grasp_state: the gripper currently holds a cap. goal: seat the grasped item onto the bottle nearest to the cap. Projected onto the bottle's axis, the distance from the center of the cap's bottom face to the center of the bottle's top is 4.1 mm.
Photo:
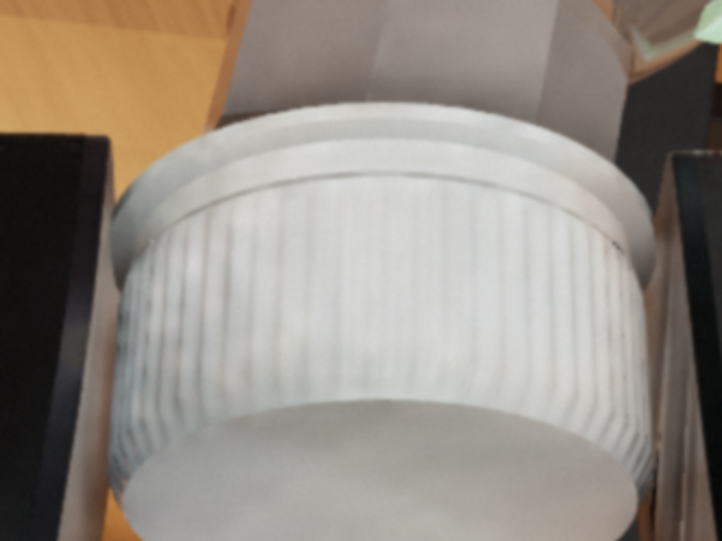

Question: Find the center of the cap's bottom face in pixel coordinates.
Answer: (383, 245)
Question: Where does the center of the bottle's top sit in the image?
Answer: (394, 201)
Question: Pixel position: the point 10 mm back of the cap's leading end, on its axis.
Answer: (382, 410)
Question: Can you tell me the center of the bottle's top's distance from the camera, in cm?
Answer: 13.0 cm
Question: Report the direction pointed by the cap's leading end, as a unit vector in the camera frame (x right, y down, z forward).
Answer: [-0.02, -0.80, 0.59]
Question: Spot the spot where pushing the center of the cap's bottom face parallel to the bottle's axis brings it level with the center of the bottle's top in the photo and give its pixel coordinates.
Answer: (396, 180)
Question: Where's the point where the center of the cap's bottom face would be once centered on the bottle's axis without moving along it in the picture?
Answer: (380, 265)
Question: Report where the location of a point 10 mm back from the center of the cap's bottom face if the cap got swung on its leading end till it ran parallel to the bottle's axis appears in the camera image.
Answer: (346, 414)
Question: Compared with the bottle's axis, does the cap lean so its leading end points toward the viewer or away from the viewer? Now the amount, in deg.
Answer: 7.0° away
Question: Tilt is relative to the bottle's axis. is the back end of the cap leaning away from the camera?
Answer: no
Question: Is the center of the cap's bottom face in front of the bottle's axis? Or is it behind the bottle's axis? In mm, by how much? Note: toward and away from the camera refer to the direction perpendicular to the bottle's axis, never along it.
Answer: 3 mm in front
